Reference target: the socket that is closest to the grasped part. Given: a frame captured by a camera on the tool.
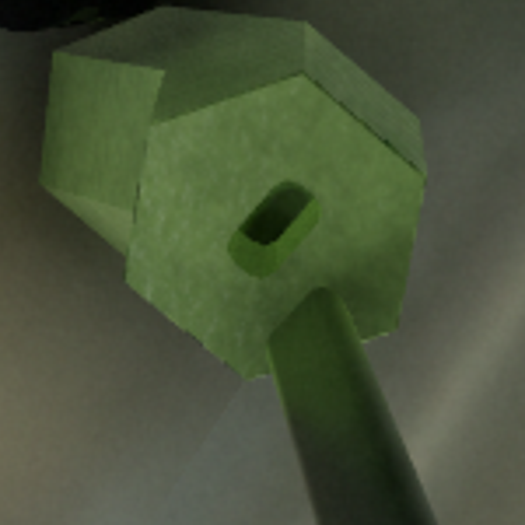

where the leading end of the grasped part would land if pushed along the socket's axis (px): (305, 317)
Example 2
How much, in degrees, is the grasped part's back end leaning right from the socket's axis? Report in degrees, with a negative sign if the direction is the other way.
5
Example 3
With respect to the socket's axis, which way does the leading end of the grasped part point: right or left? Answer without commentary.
left
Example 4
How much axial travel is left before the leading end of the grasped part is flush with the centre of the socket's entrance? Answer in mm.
Hard to tell when looking along the axis: roughly 0 to 9 mm. A look from the side would settle it.
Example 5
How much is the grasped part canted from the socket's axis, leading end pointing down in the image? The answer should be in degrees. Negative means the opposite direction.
1
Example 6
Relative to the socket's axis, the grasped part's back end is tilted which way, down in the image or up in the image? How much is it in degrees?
up, 1 deg
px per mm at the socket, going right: 10.3
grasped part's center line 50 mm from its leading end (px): (354, 463)
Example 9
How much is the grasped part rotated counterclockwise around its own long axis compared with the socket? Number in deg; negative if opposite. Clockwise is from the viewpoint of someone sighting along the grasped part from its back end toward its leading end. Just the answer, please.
-2
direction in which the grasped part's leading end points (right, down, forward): [-0.16, -0.30, 0.94]
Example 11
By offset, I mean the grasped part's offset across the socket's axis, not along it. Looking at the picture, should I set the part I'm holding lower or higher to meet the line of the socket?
higher
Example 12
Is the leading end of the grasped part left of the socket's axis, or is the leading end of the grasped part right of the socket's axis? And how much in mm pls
right, 2.7 mm
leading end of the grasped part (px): (305, 325)
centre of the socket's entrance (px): (274, 229)
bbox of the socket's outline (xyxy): [227, 180, 321, 278]
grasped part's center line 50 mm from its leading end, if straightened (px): (298, 478)
